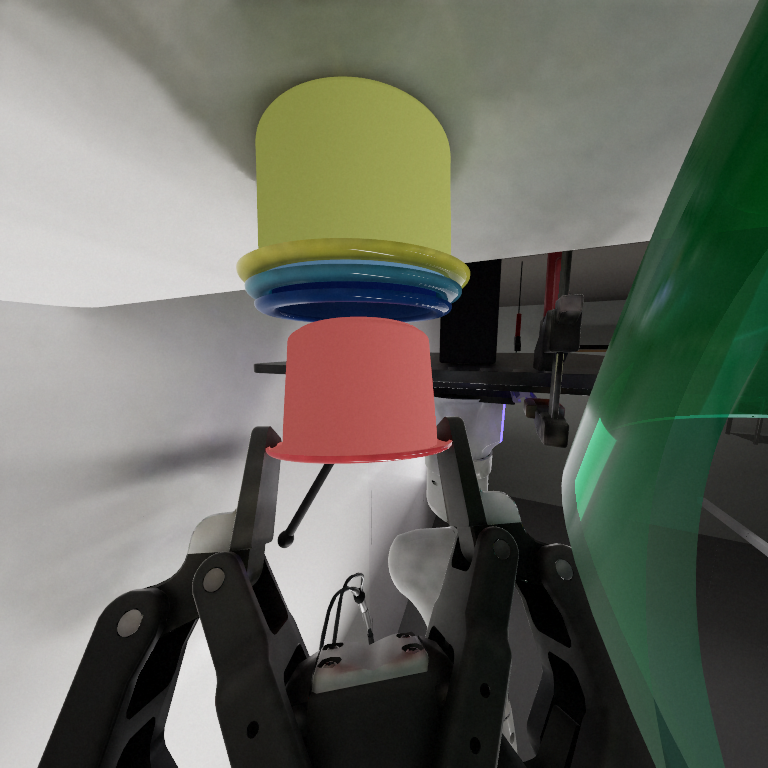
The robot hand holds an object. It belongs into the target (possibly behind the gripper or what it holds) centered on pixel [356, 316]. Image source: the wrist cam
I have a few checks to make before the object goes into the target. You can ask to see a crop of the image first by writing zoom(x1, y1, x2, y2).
zoom(160, 230, 490, 560)
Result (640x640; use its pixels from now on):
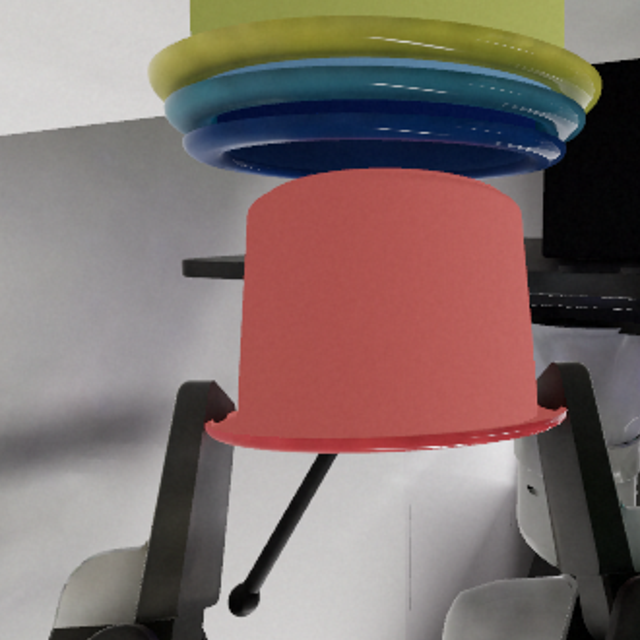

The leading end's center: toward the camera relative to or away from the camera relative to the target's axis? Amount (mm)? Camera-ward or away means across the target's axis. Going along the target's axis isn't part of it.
Hard to tell from this view: probably between 3 mm toward and 11 mm away. A closer look or another angle would help.

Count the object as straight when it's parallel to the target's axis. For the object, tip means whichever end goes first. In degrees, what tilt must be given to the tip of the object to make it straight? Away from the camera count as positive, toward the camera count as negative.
-14°

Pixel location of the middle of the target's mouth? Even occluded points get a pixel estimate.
(382, 167)

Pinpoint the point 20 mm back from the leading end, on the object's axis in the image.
(389, 305)

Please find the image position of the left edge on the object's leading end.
(256, 211)

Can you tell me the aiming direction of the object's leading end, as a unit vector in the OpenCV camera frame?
[-0.03, -0.99, 0.11]

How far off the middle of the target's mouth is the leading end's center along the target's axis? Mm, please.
9 mm

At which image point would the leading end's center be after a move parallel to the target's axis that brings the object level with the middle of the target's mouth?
(386, 167)
